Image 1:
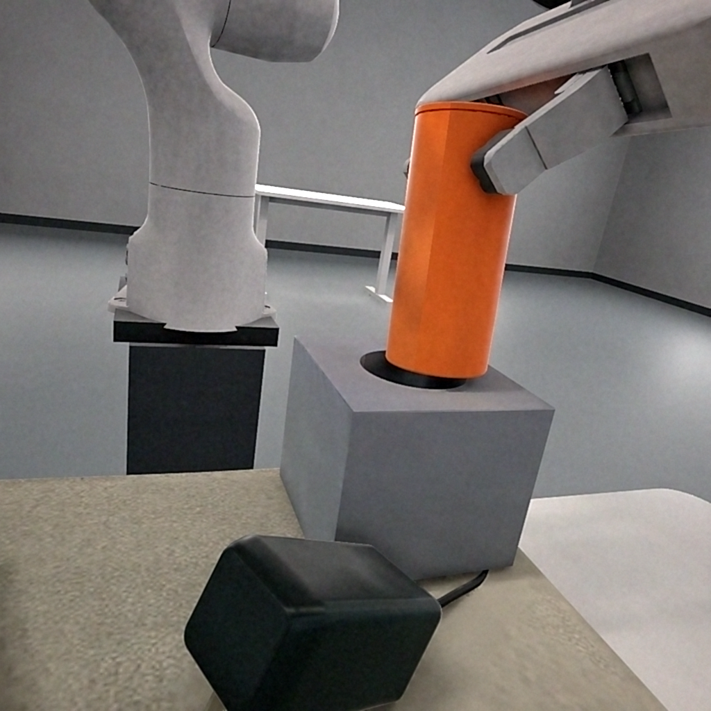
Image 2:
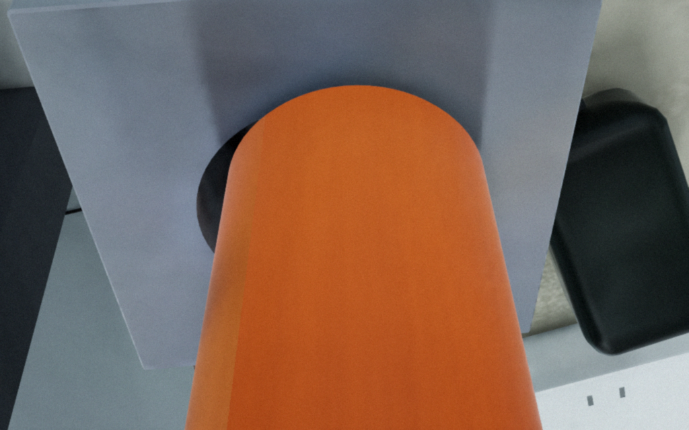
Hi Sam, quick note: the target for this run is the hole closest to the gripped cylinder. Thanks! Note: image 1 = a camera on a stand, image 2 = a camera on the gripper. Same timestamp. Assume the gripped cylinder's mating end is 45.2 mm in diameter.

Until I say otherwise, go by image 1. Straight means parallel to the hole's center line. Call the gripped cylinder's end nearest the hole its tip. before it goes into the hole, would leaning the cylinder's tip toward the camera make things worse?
yes
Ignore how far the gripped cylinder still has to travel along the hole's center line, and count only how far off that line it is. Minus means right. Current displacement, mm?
-9.3 mm
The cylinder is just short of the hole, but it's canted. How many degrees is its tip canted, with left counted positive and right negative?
-3°
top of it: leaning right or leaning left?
left
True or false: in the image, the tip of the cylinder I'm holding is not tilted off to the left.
True
